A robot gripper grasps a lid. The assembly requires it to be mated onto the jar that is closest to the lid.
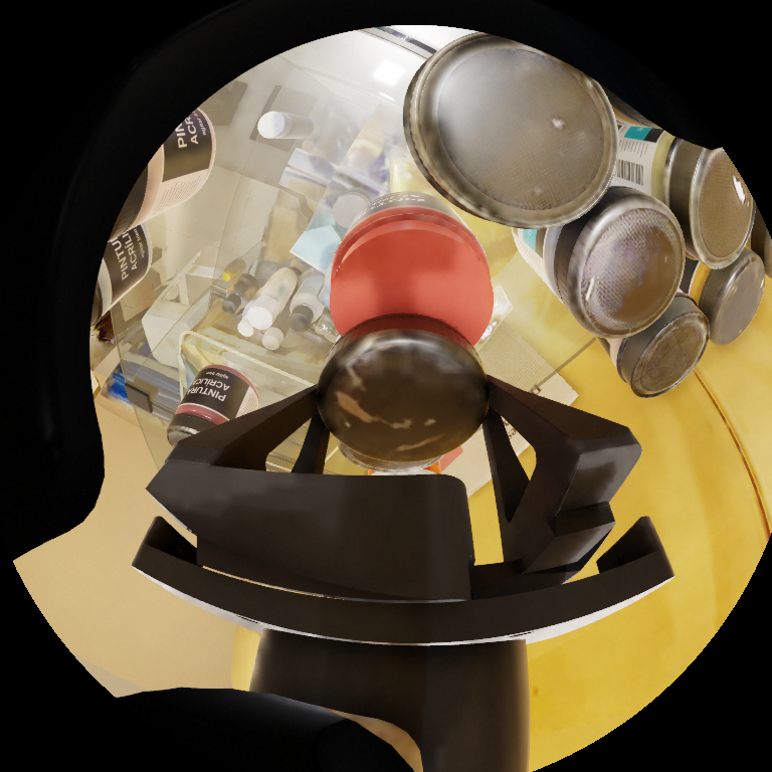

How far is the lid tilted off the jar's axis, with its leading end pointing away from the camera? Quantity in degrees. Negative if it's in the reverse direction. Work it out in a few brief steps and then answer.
Leading end at [403, 388]
10 mm back along its center line: [402, 404]
If it were straight, that would be at [403, 407]
The difference has a component of 2.4 px closer to the camera
At about 1.59 px/mm, that's 2.4 / 1.59 = 1.5 mm
Its back end leans asin(1.5 / 10) = 9° that way, so its leading end points farther from the camera
Final answer: 9

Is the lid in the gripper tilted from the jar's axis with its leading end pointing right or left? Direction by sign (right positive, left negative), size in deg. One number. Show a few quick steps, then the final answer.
Leading end at [403, 388]
10 mm back along its center line: [402, 404]
If it were straight, that would be at [403, 407]
The difference has a component of 0.1 px right
At about 2.51 px/mm, that's 0.1 / 2.51 = 0.0 mm
Its back end leans asin(0.0 / 10) = 0° that way
Final answer: 0

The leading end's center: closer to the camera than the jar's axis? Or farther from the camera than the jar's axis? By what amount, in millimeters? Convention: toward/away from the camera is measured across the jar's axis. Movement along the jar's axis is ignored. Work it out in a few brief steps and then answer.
Leading end at [403, 388], jar at [412, 310]
Gap along the axis ≈ 8.1 mm
Pushed straight on, it lands at [403, 375]
Its miss has a component of 64.9 px farther from the camera
Scale that way ≈ 1.93 px/mm
Offset = 64.9 / 1.93 = 33.6 mm
Final answer: 33.6 mm farther

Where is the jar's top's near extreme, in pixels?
[410, 228]

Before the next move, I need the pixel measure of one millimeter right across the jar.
2.7

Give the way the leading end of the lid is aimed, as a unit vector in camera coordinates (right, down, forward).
[0.05, -0.62, 0.78]

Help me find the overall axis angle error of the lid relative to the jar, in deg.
9
